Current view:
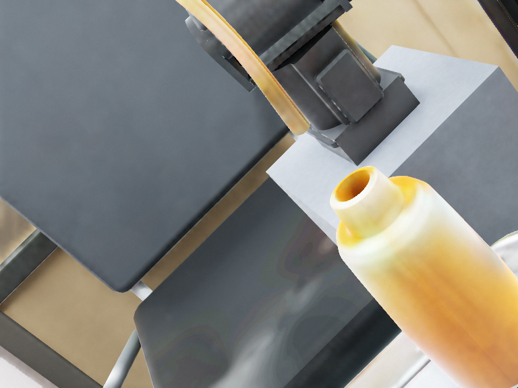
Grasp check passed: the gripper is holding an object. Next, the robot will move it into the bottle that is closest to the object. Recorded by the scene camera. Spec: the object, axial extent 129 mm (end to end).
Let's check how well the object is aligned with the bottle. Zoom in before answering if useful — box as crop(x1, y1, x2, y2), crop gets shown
crop(240, 80, 420, 260)
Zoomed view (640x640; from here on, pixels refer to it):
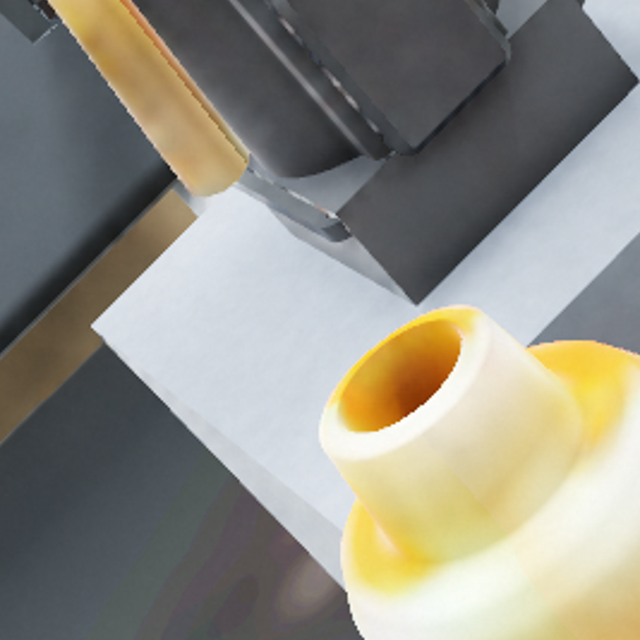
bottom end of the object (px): (224, 176)
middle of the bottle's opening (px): (399, 377)
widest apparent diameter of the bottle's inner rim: 148 px
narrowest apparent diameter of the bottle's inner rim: 71 px
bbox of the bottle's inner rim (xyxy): [339, 322, 461, 433]
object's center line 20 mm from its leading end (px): (93, 39)
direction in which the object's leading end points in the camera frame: [0.62, 0.57, 0.54]
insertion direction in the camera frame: [0.64, 0.65, 0.41]

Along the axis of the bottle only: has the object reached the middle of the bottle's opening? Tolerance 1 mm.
no
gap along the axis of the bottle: 27.2 mm
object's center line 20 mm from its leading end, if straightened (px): (88, 26)
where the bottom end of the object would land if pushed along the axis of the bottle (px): (394, 365)
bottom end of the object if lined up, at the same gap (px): (227, 187)

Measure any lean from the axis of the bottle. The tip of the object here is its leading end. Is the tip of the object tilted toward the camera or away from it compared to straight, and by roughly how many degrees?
Away from the camera, 9°

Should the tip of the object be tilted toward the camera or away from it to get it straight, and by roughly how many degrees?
Toward the camera, 9°

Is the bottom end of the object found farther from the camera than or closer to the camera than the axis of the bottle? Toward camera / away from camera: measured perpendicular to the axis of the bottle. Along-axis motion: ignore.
farther
